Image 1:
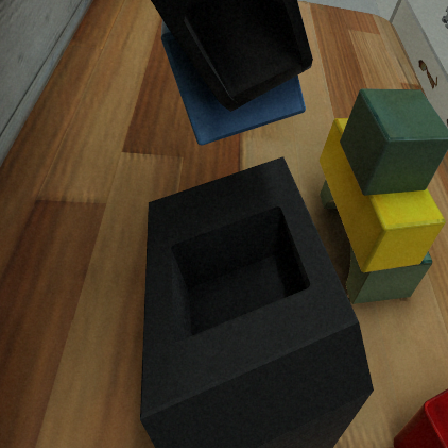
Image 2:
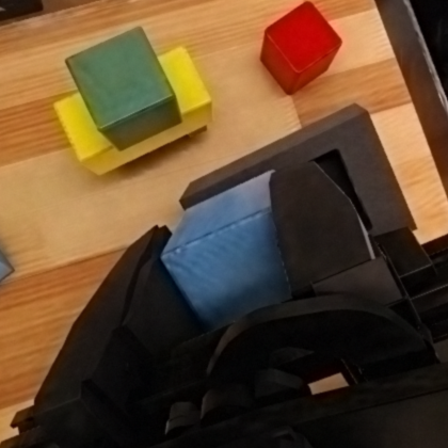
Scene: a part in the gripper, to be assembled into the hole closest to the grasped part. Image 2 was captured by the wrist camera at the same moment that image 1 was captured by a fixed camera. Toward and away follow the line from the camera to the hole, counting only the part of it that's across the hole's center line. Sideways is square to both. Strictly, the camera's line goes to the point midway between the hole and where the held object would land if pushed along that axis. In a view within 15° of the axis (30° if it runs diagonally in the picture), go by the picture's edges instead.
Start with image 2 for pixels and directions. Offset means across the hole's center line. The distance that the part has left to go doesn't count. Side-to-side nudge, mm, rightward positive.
20.6 mm
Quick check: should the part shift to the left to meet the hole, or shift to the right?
It should shift to the right.
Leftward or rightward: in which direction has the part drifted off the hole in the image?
Leftward
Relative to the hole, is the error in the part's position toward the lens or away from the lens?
Toward the lens
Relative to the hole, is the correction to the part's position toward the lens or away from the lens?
Away from the lens
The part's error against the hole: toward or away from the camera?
Toward
